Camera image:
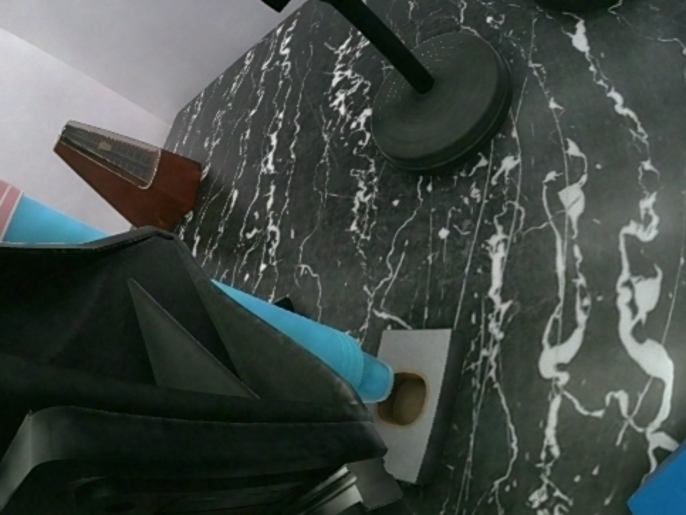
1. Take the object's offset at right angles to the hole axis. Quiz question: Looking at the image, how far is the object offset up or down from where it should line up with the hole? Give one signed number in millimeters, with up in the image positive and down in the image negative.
+3.4 mm
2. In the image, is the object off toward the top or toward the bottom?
Top
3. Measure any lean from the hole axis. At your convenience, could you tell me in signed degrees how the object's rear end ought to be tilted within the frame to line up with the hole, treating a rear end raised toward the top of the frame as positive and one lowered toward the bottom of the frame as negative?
+3°
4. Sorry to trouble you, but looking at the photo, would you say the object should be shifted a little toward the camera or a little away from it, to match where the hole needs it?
toward
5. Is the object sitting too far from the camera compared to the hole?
Yes
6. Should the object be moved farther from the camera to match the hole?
No
